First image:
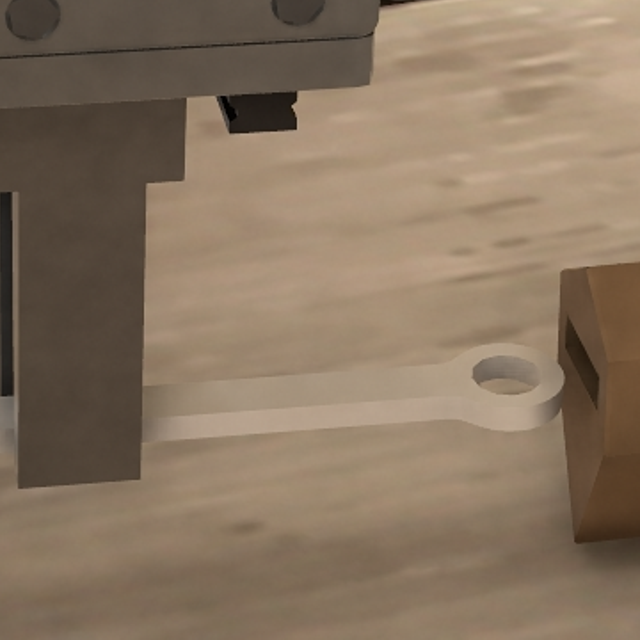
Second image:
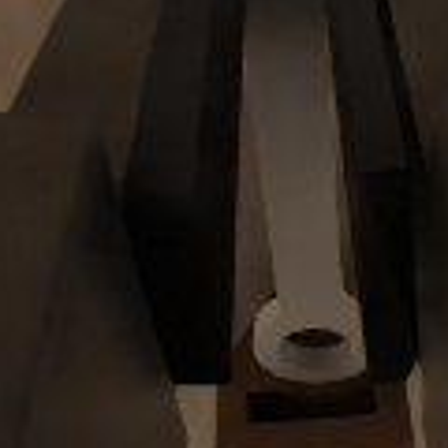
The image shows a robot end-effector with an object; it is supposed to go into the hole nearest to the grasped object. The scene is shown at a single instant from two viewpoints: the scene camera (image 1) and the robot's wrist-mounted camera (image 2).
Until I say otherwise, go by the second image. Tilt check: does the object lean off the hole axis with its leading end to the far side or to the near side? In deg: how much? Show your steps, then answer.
Leading end at (319, 371)
50 mm back along its center line: (285, 61)
If it were straight, that would be at (278, 56)
The difference has a component of 5.4 px to the near side
At about 5.92 px/mm, that's 5.4 / 5.92 = 0.9 mm
Its tail end leans asin(0.9 / 50) = 1° that way, so its leading end points to the far side
So: 1 deg to the far side

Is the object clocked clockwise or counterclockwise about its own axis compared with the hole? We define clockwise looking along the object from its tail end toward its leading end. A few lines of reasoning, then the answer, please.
Across its leading end, its midline runs from (284, 372) to (354, 370)
Matched to the hole, that would run from (284, 374) to (354, 368)
So it's rolled about 4° clockwise
So: clockwise

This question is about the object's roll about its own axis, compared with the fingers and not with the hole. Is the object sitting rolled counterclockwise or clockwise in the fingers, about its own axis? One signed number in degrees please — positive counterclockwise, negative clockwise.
-3

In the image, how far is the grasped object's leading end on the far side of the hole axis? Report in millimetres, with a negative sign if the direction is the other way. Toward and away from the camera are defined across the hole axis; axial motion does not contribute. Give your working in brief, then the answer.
The second image: leading end at (319, 371), hole at (311, 403)
The first image: leading end at (562, 382), hole at (581, 362)
Let g be the gap along the axis, d the offset away from the second image's camera, and s the offset to the right in the second image
s ≈ 1.6 mm
In the second image it looks 4.1 mm out along the axis: 0.55 g + 0.83 d - 0.01 s = 4.1
In the first image it looks 2.8 mm out along the axis: 0.97 g + 0.11 d + 0.21 s = 2.8
Solving: g = 2.1 mm, d = 3.5 mm
So: 3.5

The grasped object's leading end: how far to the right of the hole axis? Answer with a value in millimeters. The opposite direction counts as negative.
1.6

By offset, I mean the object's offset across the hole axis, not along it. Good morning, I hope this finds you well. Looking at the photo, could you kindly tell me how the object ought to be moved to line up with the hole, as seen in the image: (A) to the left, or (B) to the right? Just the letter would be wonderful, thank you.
A

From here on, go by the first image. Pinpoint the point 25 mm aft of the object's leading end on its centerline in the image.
(371, 397)

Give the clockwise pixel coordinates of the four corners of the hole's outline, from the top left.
(566, 313), (599, 376), (597, 411), (565, 347)

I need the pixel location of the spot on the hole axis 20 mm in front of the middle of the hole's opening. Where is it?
(429, 377)

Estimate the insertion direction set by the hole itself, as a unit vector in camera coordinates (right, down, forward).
[0.97, -0.09, 0.21]

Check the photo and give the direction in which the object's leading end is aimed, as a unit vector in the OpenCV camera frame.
[0.98, -0.07, 0.21]

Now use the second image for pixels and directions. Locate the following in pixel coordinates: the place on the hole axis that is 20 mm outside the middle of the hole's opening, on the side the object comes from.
(295, 308)

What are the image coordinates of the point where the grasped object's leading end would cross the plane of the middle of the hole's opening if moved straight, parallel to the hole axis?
(320, 380)

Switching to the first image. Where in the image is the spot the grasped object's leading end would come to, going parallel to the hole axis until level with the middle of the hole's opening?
(578, 380)
